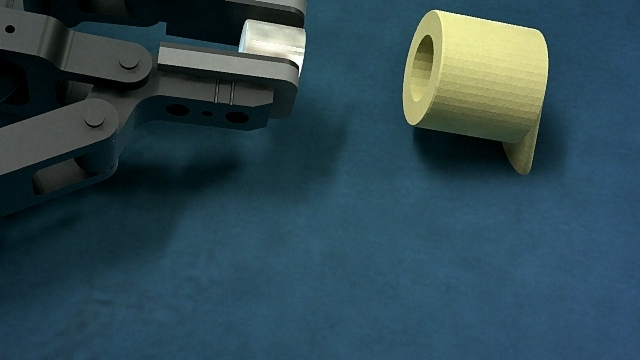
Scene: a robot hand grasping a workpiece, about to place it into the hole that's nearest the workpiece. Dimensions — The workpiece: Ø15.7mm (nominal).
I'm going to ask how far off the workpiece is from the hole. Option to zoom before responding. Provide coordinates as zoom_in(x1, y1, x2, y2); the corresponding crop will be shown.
zoom_in(190, 0, 510, 320)
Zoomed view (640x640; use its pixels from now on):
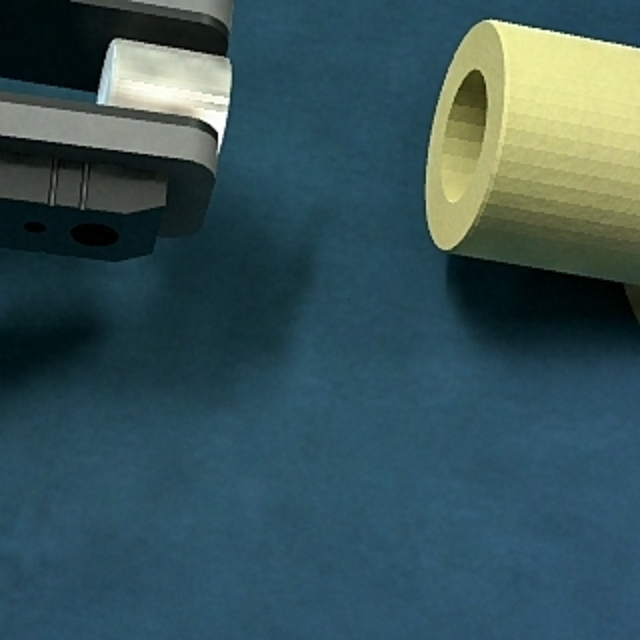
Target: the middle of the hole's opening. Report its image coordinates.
(463, 135)
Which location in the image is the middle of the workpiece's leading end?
(219, 114)
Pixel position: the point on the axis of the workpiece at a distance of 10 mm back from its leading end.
(148, 102)
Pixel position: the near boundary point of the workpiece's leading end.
(227, 116)
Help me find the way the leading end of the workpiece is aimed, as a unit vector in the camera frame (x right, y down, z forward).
[0.97, 0.15, 0.18]
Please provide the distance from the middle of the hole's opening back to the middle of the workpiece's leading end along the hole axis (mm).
34.0
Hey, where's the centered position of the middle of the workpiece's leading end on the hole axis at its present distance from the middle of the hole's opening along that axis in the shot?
(229, 93)
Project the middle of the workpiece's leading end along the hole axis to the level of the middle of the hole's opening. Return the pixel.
(450, 155)
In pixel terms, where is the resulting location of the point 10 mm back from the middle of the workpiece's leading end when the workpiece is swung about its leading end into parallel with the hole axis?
(149, 101)
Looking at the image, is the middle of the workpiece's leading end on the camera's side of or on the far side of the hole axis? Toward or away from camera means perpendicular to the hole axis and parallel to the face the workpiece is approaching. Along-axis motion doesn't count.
far side
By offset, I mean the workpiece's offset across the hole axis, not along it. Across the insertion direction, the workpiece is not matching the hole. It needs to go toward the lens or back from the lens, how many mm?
Toward the lens, 4.5 mm.
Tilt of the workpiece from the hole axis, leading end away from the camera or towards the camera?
towards
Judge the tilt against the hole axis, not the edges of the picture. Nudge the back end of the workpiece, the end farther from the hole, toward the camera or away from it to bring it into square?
Toward the camera
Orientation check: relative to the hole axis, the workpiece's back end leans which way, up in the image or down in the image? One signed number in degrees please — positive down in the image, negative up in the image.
0
